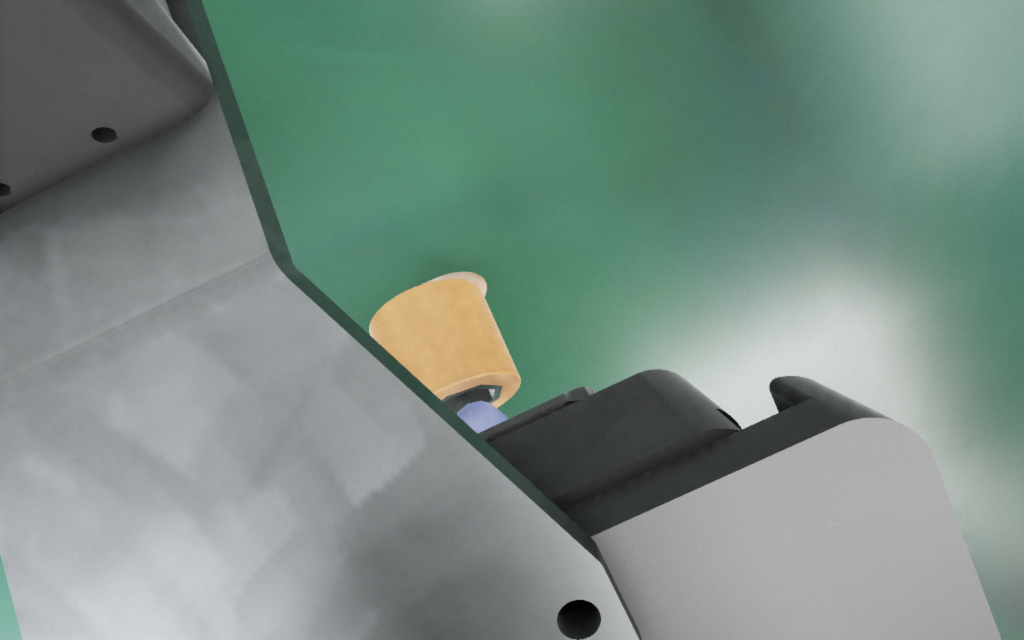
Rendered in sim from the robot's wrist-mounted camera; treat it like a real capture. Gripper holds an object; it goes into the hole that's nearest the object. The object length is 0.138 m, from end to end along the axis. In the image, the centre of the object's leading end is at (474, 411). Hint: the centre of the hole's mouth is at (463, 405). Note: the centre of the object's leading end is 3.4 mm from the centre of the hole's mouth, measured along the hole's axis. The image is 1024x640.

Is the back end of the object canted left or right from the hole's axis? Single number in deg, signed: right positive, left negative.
-3
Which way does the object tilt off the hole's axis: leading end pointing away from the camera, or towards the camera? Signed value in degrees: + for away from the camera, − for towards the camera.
14
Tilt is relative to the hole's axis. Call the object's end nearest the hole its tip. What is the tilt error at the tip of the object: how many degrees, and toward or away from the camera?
14° away from the camera
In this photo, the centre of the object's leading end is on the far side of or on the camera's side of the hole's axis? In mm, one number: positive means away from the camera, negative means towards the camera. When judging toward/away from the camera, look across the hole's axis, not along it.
-1.7
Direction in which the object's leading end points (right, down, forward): [-0.31, -0.72, 0.61]
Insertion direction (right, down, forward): [-0.38, -0.83, 0.41]
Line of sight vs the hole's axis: 72 degrees
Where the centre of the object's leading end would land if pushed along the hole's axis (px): (469, 400)
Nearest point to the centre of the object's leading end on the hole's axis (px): (467, 416)
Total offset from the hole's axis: 2.8 mm
